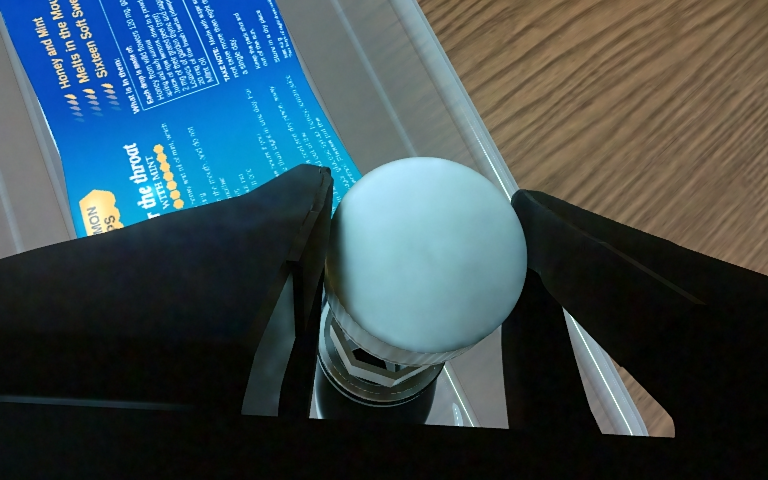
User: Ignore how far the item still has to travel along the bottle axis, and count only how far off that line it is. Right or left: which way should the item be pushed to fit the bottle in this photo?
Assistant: It should be pushed to the left.
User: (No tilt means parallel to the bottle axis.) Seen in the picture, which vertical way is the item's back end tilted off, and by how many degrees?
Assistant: Down, 3°
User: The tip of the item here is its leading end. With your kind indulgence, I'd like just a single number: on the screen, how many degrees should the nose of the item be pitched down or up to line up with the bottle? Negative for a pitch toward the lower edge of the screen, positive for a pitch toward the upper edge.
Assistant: -3°
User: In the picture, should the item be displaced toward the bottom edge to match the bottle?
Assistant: Yes
